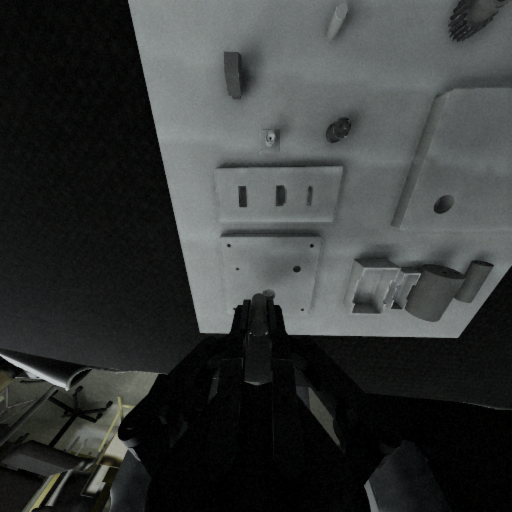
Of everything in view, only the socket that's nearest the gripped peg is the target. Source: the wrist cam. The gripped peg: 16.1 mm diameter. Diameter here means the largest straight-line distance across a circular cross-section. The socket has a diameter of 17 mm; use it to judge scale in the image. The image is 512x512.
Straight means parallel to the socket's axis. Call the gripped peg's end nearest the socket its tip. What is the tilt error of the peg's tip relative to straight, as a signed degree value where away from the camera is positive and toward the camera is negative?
+12°
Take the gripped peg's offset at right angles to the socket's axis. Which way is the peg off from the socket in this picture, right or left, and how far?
Left, 12 mm
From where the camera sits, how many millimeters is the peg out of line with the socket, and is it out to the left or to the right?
12 mm, to the left
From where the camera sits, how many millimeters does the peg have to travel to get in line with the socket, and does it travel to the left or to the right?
12 mm, to the right
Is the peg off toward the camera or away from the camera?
toward the camera
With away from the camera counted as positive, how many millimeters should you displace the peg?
10 mm
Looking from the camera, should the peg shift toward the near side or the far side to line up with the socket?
Far side
